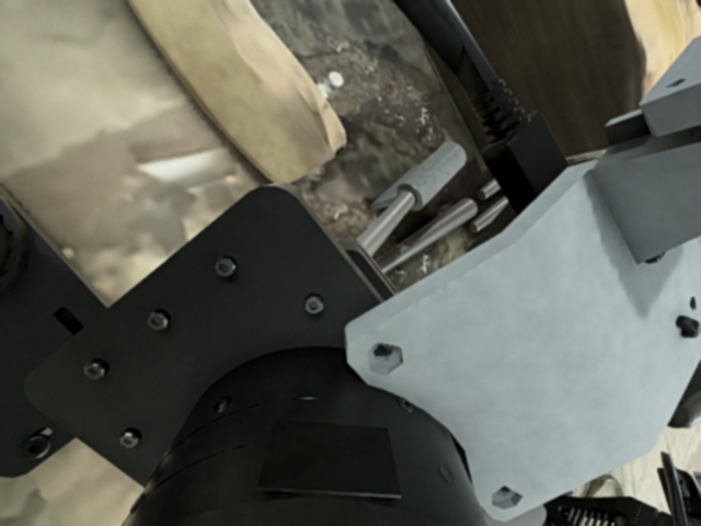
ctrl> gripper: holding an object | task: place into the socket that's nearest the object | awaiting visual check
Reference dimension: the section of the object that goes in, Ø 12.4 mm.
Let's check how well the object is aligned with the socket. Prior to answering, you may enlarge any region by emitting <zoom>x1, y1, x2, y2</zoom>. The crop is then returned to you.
<zoom>340, 150, 450, 260</zoom>
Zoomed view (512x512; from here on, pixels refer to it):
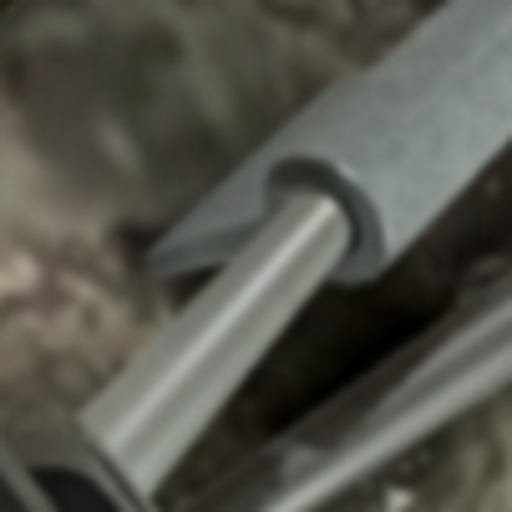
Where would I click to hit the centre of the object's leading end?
[321, 221]
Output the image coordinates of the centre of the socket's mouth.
[323, 221]
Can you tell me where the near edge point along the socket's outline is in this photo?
[344, 201]
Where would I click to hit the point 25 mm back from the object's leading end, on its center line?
[231, 322]
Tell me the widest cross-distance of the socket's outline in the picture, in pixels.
89
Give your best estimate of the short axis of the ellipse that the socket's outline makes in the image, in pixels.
57
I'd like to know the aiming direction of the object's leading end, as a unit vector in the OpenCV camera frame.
[0.58, -0.65, 0.49]
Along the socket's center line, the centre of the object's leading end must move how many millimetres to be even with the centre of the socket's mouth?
4.7 mm
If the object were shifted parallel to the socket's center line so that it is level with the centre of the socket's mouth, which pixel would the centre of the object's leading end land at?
[340, 203]
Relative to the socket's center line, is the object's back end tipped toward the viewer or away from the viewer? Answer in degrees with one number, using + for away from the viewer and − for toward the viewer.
-6.7
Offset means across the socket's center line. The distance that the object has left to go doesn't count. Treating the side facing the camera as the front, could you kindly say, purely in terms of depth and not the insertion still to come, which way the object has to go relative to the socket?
Toward the back
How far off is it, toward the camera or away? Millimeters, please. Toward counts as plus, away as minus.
+5.6 mm
